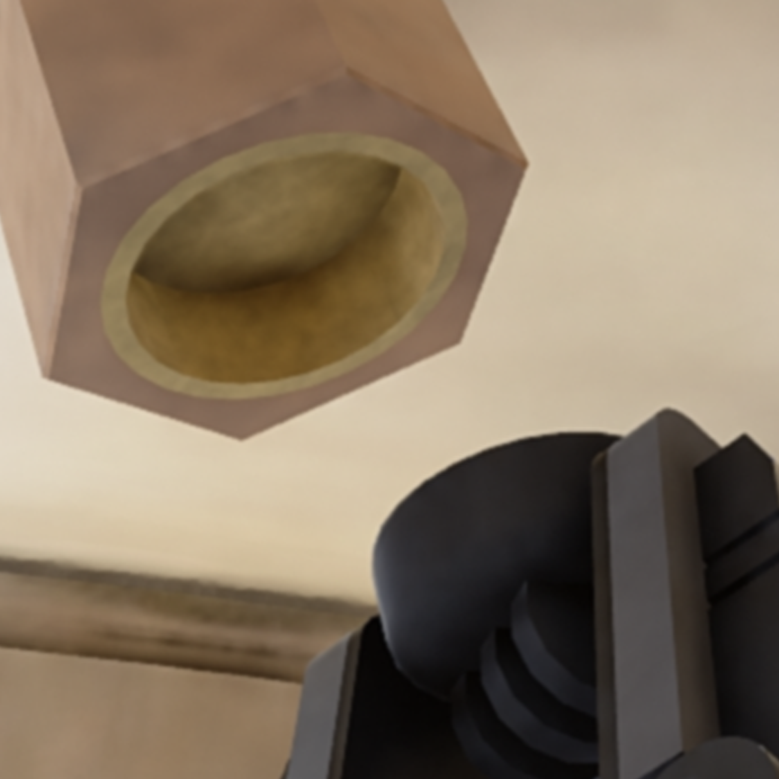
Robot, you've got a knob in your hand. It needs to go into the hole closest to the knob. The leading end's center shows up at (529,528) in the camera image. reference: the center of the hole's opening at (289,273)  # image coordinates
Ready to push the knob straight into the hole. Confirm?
No. Tilt the knob's back end 7 degrees right, pivoting on its leading end. Move the knob 11 mm left. Then slide it straight in.
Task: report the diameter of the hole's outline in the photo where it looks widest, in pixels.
330 px
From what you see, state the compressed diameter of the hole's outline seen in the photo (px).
212 px
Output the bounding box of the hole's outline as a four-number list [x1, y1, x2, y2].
[125, 151, 443, 384]
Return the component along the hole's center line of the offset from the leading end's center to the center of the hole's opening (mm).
36 mm
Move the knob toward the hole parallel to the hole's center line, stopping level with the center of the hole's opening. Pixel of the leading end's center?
(394,227)
